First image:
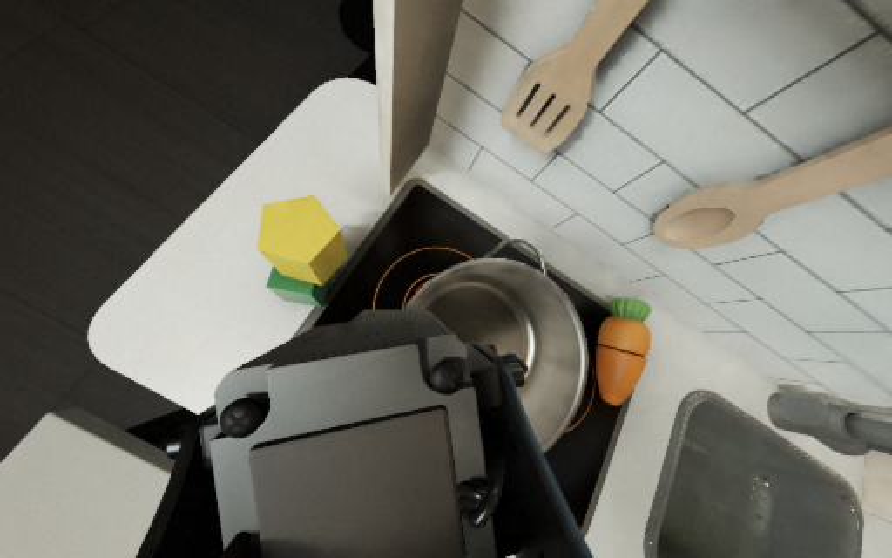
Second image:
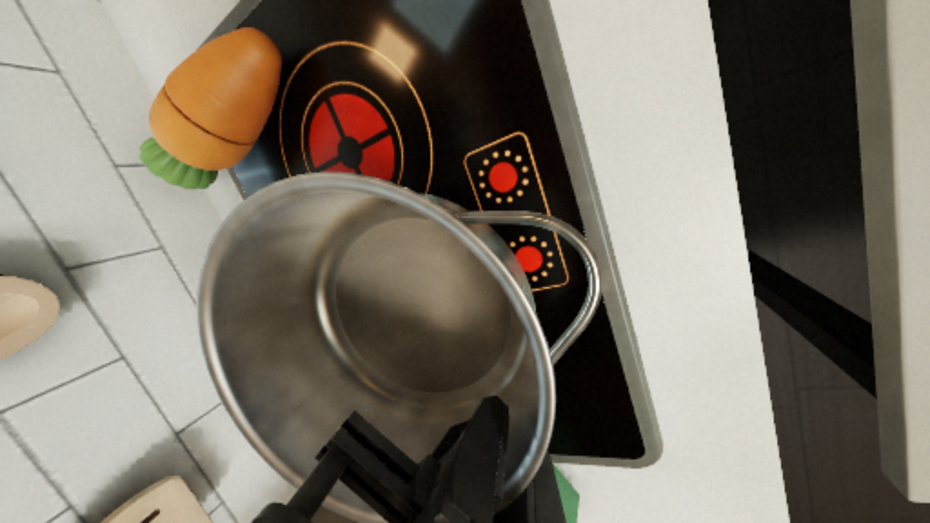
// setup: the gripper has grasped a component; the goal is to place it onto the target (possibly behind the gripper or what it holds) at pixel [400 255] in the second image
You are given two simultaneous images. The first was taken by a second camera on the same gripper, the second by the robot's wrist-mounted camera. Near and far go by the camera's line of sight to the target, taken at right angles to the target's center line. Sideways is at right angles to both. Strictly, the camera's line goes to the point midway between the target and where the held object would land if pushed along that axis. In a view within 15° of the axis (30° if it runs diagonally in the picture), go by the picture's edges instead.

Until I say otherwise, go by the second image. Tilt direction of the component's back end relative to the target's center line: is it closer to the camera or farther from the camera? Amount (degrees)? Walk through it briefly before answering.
If it were straight, the component would be seen about 42° from end-on
It's seen about 33° from end-on
Its back end leans 42 - 33 = 9° closer to the camera, so its leading end points farther from the camera
Final answer: 9 degrees closer

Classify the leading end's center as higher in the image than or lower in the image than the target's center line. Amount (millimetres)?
27.1 mm lower

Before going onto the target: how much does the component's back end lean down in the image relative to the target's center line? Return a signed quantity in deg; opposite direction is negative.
-1

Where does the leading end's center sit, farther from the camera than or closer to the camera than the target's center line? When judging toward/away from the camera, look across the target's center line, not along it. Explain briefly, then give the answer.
The second image: leading end at [417, 310], target at [400, 255]
The first image: leading end at [469, 346], target at [493, 348]
Let g be the gap along the axis, d the offset away from the second image's camera, and s the offset downward in the second image
s ≈ 27.1 mm
In the second image it looks 6.5 mm out along the axis: 0.62 g + 0.78 d - 0.11 s = 6.5
In the first image it looks 0.8 mm across the axis (down is positive): -1.0 d - 0.07 s = 0.8
Solving: g = 18.7 mm, d = -2.7 mm
Final answer: Closer
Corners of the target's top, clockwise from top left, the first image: [416, 181], [646, 334], [579, 535], [282, 367]
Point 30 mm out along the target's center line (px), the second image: [363, 277]
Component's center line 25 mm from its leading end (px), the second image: [392, 336]
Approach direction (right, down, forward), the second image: [0.35, -0.33, 0.88]
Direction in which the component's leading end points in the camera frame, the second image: [0.25, -0.24, 0.94]
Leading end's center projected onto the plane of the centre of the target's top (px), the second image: [434, 294]
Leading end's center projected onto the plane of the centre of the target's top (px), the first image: [462, 345]

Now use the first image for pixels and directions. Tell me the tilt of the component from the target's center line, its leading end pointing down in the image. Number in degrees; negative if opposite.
-9

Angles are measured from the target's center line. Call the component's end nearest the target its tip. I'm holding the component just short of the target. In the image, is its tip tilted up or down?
Up

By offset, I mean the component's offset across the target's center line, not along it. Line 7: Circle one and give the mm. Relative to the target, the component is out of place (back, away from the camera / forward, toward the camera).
Forward, toward the camera, 27.2 mm

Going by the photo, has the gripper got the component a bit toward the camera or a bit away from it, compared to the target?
A bit toward the camera, 27.2 mm.
